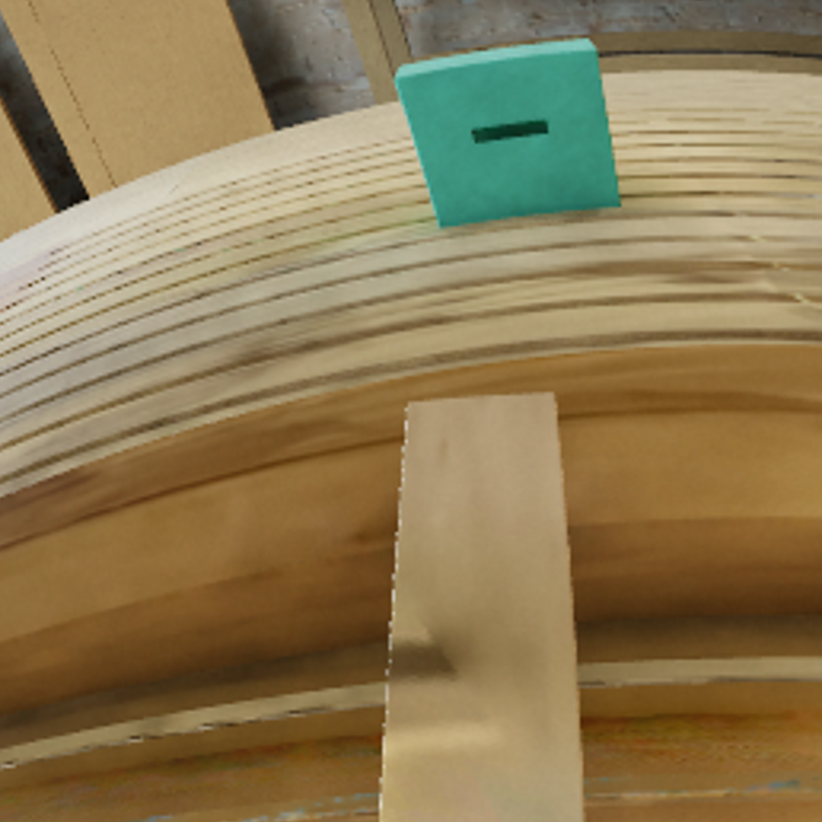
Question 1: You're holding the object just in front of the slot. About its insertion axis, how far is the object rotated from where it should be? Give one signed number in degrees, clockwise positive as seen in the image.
+4°
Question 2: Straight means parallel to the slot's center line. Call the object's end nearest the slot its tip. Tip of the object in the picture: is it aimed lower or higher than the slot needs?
higher
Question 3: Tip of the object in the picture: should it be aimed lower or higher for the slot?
lower
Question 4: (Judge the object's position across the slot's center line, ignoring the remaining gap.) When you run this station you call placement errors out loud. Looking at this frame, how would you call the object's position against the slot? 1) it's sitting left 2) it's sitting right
1
